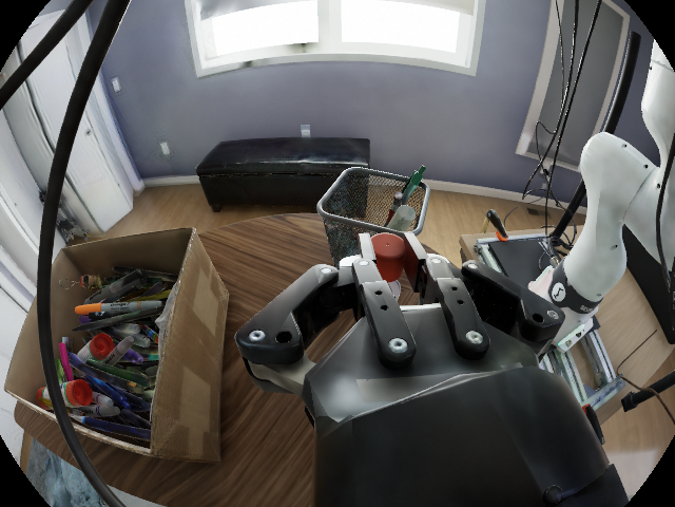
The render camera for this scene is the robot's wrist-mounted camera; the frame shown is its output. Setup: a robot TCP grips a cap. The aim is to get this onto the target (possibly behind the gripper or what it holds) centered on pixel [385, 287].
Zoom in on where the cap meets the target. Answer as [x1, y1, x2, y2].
[320, 220, 430, 330]
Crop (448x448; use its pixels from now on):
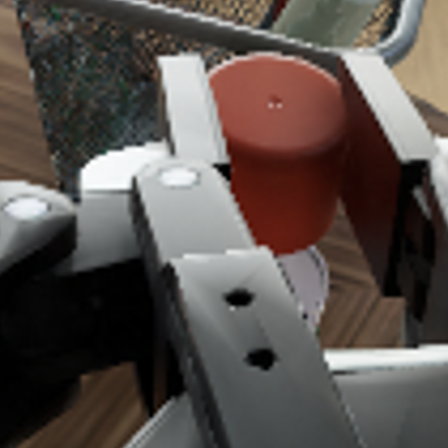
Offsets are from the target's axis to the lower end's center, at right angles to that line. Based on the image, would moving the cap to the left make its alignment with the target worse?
Yes
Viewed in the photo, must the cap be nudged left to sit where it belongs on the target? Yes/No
No
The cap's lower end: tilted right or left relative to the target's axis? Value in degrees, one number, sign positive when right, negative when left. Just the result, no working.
+1.9
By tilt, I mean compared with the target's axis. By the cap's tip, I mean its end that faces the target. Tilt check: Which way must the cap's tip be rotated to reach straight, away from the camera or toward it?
The tip must be rotated 3.9° away from the camera.
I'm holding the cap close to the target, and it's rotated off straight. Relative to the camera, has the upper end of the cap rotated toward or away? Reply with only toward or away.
away
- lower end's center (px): (259, 199)
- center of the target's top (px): (267, 274)
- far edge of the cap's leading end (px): (271, 147)
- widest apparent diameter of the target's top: 126 px
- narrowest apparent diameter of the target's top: 102 px
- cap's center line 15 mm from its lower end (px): (270, 133)
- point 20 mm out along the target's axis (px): (283, 205)
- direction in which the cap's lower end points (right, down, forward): [0.01, 0.73, 0.68]
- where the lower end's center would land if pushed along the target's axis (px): (245, 269)
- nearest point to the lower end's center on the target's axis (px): (283, 204)
